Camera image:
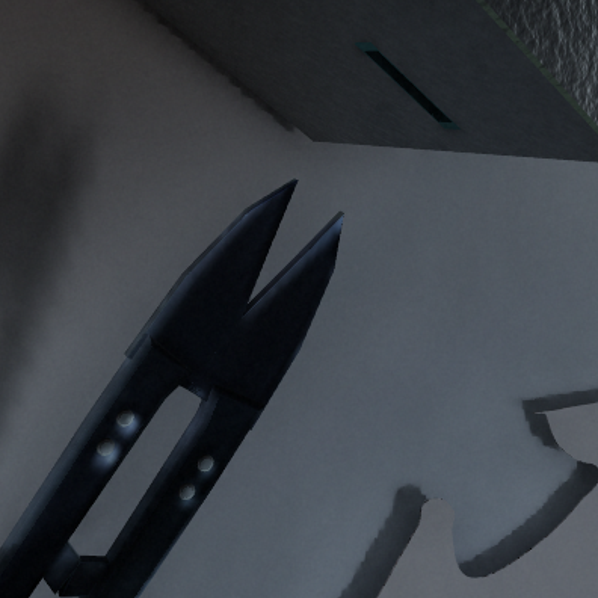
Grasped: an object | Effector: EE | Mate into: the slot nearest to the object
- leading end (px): (319, 195)
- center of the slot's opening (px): (409, 87)
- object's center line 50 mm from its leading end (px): (140, 468)
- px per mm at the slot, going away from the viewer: 2.4

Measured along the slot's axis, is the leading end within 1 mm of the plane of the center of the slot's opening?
no
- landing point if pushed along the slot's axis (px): (375, 76)
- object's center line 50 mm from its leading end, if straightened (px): (175, 499)

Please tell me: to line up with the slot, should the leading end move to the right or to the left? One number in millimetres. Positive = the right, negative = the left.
5.8

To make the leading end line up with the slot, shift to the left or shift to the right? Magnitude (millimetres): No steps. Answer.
right, 5.8 mm

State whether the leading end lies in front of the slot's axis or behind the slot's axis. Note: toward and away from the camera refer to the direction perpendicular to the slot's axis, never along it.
behind

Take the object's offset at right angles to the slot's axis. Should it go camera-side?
Yes.

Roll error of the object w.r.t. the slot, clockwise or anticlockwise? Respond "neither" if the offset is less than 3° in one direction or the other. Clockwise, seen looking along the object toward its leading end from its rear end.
anticlockwise

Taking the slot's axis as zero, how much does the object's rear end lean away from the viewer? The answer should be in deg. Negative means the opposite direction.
12

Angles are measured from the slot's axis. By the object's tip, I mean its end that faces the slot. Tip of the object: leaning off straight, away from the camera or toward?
Toward

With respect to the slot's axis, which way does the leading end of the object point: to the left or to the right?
right

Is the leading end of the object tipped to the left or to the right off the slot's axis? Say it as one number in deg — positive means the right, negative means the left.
8
